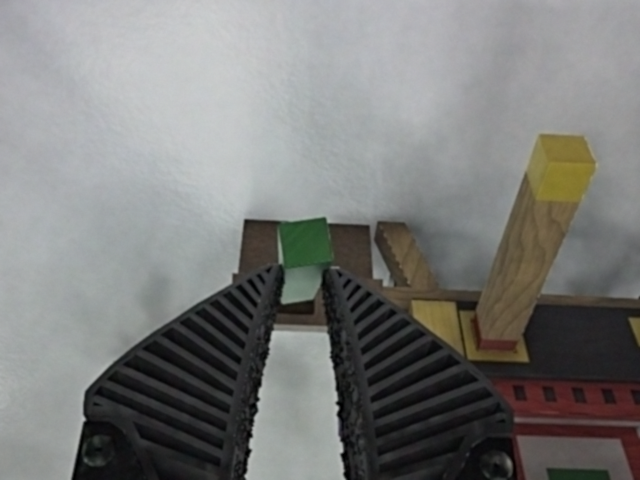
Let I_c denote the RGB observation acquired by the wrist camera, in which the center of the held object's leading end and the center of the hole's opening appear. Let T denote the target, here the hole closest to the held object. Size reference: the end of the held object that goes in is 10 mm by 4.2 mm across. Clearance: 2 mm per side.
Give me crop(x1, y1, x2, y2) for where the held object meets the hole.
crop(240, 250, 340, 350)
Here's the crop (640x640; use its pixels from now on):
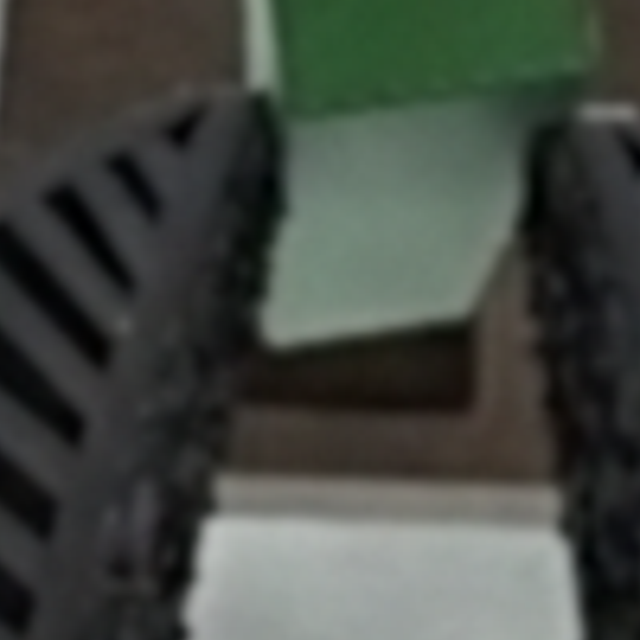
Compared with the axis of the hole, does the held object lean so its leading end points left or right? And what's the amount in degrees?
0 degrees
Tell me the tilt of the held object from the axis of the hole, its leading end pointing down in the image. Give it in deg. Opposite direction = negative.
0
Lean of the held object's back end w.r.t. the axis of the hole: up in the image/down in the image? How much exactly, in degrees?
0 degrees
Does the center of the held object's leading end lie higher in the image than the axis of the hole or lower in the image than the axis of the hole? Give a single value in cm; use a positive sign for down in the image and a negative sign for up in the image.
0.2
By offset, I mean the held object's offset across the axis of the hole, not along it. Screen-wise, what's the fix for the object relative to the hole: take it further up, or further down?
Take it further up on the screen.
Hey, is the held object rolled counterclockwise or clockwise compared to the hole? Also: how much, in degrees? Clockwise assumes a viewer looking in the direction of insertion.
counterclockwise, 11 degrees
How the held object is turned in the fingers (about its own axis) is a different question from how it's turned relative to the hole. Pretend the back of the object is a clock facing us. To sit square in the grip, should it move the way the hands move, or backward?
It should move the way the hands move, 12°.
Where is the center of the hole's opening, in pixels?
(354, 339)
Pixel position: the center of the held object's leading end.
(365, 300)
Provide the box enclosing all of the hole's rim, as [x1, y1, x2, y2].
[222, 259, 485, 419]
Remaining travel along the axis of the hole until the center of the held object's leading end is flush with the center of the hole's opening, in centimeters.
Hard to tell when looking along the axis: roughly 2.8 to 5.3 cm. A side view would help.
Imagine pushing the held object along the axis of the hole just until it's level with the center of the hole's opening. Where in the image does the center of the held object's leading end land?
(351, 380)
